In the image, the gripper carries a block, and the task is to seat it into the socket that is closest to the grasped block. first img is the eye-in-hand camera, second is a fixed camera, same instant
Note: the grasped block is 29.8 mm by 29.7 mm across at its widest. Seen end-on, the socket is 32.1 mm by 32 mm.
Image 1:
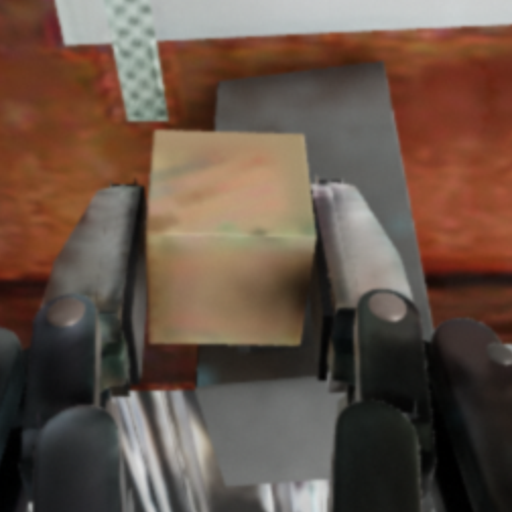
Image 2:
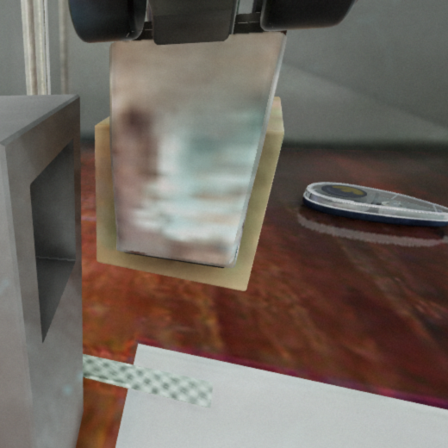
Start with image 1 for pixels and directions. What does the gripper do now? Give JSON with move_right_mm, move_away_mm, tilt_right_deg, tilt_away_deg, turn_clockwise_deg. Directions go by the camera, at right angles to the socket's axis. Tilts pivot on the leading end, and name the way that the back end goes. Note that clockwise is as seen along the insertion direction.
{"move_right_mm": 18.1, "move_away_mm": 4.5, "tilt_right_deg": -12, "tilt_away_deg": 2, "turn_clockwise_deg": 2}

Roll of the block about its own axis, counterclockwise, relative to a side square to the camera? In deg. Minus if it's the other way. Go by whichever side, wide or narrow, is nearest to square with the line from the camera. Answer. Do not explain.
3
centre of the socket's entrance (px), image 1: [311, 289]
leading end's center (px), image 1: [224, 289]
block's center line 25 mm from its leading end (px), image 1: [229, 199]
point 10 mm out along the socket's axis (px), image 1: [306, 257]
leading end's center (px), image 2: [118, 176]
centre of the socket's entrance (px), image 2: [59, 233]
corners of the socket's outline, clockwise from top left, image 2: [73, 137], [75, 260], [42, 344], [29, 184]
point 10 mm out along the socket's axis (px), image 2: [107, 236]
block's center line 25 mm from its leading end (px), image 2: [236, 187]
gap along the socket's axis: 10.1 mm
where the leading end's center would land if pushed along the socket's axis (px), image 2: [75, 174]
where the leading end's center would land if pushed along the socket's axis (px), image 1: [232, 320]
